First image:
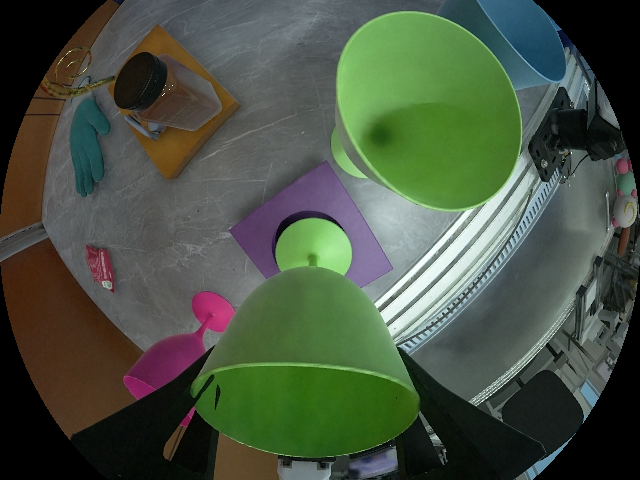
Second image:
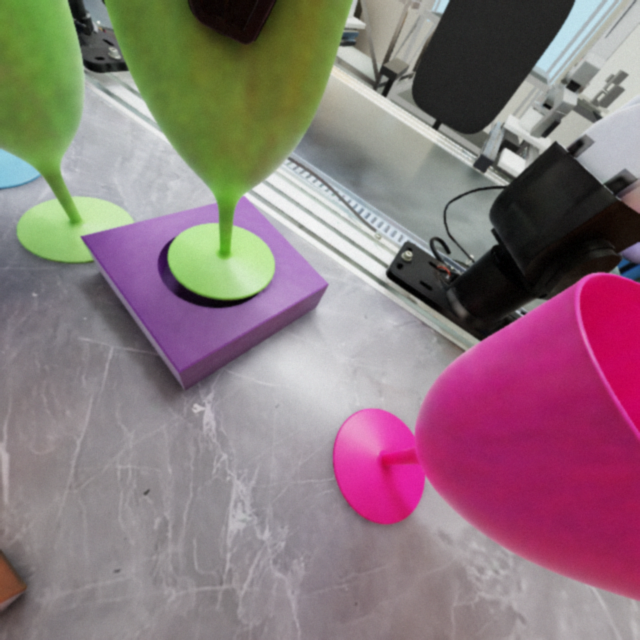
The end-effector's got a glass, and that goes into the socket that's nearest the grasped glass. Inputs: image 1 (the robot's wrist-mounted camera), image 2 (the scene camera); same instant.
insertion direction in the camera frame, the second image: [-0.31, 0.50, 0.81]
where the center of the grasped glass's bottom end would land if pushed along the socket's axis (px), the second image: [224, 261]
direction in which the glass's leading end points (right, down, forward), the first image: [0.00, -0.32, 0.95]

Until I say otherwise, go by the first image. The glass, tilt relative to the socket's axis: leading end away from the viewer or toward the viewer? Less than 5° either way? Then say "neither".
neither
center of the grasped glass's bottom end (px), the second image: [224, 259]
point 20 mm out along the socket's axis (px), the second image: [216, 245]
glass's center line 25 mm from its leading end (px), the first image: [312, 266]
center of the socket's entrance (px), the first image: [309, 248]
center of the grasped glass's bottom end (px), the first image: [313, 255]
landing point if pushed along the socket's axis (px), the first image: [313, 254]
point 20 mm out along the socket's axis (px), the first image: [308, 256]
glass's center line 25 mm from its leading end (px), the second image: [225, 233]
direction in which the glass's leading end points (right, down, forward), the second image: [-0.31, 0.51, 0.80]
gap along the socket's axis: 2.2 mm

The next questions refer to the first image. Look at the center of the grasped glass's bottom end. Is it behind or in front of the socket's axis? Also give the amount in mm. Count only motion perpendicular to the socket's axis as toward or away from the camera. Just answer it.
5.1 mm behind
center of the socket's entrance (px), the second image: [216, 264]

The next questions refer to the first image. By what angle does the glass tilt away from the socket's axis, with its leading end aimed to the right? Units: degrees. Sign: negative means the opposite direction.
-1

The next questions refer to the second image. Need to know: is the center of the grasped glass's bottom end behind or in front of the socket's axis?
behind

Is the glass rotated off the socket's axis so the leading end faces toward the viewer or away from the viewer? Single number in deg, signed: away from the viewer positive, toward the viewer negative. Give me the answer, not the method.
-1
